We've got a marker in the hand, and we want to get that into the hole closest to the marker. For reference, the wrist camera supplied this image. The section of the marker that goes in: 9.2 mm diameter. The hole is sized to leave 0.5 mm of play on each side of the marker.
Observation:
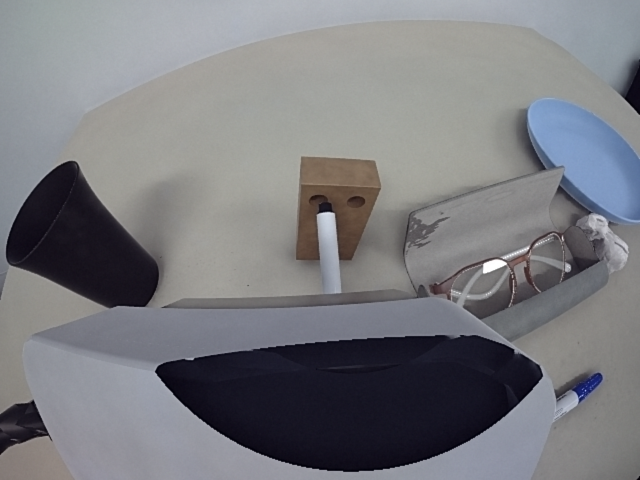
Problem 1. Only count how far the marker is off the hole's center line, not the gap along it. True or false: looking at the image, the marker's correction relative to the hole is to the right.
False
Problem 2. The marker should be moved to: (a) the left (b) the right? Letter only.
a
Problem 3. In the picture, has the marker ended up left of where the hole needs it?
No
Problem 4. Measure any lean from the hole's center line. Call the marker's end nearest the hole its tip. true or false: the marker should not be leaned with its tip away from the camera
false
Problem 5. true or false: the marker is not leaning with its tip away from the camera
true
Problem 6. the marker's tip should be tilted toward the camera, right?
no
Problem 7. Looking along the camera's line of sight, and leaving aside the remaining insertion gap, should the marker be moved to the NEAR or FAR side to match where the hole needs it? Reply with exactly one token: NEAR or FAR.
FAR
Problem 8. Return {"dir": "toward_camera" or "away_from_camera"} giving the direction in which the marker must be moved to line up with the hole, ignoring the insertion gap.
{"dir": "away_from_camera"}
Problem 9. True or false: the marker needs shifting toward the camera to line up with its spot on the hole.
False
